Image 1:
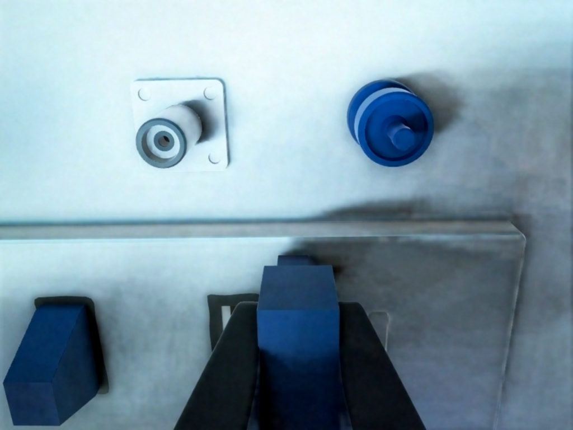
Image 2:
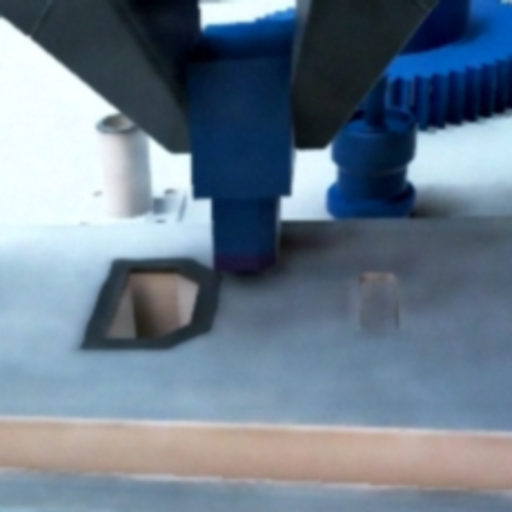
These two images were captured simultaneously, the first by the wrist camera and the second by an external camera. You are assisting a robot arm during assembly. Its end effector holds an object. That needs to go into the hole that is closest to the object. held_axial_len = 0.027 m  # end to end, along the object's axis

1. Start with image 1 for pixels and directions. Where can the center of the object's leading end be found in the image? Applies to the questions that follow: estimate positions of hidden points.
(298, 294)

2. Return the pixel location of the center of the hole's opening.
(247, 344)

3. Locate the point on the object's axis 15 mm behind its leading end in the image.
(298, 333)

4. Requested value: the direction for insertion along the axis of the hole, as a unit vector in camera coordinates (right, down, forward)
[0.02, -0.35, 0.94]

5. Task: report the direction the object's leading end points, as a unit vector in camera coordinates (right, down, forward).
[0.02, -0.29, 0.96]

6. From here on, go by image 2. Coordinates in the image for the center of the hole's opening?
(156, 301)

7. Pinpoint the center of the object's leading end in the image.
(249, 246)

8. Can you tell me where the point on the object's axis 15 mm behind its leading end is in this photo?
(247, 135)

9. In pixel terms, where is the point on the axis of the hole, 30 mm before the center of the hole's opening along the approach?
(137, 64)

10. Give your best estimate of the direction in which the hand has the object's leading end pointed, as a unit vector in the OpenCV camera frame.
[0.12, 0.86, 0.50]

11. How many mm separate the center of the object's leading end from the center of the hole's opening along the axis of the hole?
1.4 mm

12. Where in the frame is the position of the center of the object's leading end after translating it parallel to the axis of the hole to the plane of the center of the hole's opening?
(249, 255)

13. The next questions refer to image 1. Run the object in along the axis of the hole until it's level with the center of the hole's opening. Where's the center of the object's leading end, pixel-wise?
(298, 290)

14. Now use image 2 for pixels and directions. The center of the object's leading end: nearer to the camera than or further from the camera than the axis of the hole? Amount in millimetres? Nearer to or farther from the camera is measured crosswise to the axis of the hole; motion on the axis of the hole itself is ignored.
11.1 mm further

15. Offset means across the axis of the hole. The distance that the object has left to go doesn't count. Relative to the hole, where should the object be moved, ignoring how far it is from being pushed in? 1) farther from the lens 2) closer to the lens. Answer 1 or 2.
2

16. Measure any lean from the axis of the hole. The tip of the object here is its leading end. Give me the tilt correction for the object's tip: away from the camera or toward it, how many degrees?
Away from the camera, 4°

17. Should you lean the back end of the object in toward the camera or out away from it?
toward

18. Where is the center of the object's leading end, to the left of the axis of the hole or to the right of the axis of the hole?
Right

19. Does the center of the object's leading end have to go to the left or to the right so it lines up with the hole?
Left
